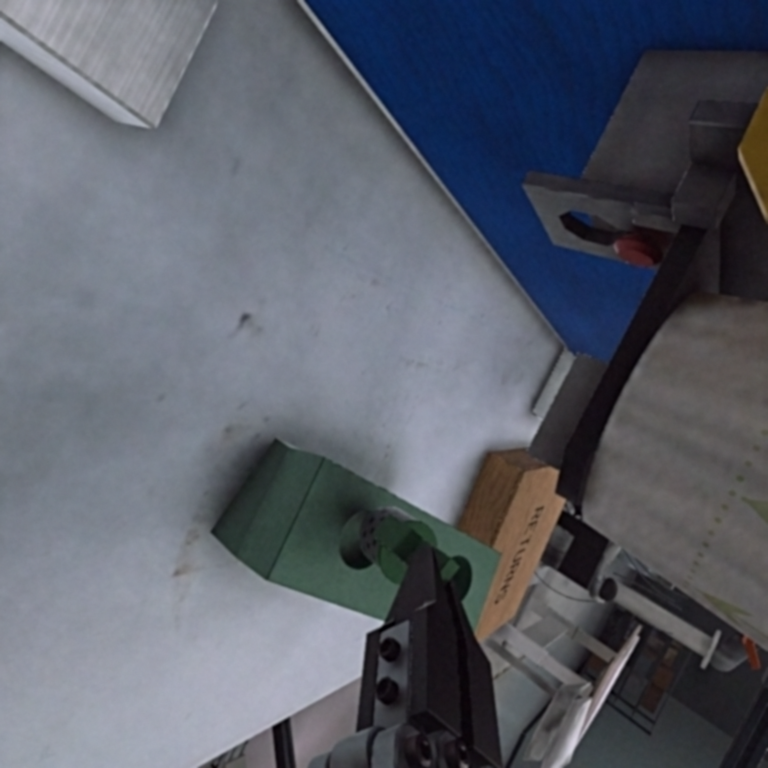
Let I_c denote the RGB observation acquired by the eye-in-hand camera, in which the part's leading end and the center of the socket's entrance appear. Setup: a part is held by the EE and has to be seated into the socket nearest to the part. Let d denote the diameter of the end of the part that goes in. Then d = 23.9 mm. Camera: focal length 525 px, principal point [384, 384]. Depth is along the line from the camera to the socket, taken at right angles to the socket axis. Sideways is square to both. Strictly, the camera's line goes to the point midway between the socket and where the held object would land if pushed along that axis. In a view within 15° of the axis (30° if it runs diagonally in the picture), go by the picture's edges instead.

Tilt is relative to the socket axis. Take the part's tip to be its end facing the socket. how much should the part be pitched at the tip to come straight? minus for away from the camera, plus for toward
+10.6°

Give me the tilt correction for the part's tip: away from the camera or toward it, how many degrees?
Toward the camera, 10.6°

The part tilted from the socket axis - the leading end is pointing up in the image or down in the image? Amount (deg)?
7.9° up

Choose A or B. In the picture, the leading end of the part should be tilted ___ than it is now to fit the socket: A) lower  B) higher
A

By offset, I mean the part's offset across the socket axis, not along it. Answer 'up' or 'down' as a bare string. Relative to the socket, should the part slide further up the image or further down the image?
down

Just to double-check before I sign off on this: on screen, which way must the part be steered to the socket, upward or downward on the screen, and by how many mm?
Downward, 6 mm
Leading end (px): [380, 530]
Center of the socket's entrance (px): [364, 539]
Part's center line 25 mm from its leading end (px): [406, 550]
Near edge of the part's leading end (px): [361, 521]
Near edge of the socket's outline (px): [342, 530]
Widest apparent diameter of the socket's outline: 61 px
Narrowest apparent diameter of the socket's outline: 46 px
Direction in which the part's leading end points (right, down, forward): [-0.41, -0.06, 0.91]
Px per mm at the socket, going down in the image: 2.3
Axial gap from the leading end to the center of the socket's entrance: 10 mm
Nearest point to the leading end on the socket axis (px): [377, 545]
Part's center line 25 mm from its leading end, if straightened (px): [418, 546]
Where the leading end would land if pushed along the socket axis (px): [367, 524]
